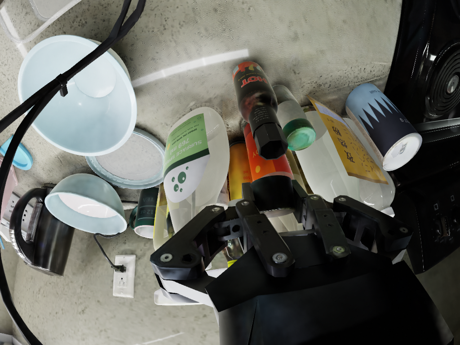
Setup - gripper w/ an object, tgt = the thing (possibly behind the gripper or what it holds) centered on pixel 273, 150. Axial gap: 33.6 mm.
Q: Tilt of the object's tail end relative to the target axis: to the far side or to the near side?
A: Far side
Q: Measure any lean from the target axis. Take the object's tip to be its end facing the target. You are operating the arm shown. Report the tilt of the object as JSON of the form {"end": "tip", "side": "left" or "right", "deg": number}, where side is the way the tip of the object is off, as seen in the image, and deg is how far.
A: {"end": "tip", "side": "right", "deg": 7}
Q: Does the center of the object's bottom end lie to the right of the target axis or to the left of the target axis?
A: Left
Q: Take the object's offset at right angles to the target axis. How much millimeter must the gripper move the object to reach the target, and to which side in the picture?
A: 10.4 mm to the right
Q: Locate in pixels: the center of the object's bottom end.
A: (270, 183)
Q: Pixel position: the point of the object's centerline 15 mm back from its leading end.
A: (273, 201)
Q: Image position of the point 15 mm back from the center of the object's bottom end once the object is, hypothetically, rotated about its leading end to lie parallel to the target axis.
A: (274, 199)
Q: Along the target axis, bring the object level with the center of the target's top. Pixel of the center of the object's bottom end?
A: (262, 152)
